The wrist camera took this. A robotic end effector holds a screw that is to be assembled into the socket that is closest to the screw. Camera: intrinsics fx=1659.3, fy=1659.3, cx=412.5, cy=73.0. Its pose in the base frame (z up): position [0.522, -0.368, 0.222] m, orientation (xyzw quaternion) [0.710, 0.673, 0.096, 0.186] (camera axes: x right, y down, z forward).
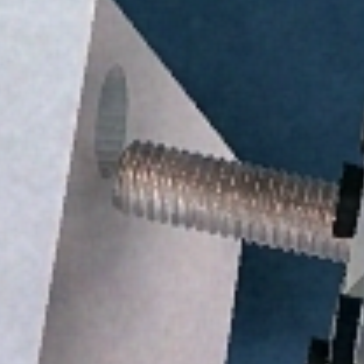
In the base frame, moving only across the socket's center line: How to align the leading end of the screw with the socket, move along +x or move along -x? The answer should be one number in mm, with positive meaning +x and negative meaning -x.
-2.1
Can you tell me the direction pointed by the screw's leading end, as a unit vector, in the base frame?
[-0.26, -0.97, 0.01]
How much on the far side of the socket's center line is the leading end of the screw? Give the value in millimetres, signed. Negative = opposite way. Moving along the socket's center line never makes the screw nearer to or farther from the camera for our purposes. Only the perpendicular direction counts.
-5.6
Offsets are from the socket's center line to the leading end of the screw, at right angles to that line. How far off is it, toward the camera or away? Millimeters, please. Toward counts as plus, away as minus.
+5.6 mm
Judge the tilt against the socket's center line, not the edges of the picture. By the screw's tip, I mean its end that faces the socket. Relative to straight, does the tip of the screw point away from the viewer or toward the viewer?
toward
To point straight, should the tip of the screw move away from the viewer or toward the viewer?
away
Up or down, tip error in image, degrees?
Up 7.1°
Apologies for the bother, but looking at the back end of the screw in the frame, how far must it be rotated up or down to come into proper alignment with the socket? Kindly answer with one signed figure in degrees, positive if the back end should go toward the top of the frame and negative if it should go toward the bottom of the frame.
+7.1°
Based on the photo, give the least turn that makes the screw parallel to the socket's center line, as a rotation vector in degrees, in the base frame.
[0, 0, 8]
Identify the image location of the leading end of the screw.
(121,174)
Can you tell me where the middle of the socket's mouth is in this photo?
(112,121)
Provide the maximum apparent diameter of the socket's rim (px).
116 px
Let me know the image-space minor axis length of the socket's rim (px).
31 px
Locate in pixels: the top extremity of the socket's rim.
(117,63)
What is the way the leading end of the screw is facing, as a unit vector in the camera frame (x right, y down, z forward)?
[-0.98, -0.21, 0.02]
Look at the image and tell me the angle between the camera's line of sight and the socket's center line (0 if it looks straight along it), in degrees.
74.8°
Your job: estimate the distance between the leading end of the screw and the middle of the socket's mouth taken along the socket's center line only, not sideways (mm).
3.0 mm
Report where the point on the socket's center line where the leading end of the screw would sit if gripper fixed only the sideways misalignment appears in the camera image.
(140,124)
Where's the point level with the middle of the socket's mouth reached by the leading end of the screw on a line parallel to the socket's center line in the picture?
(92,172)
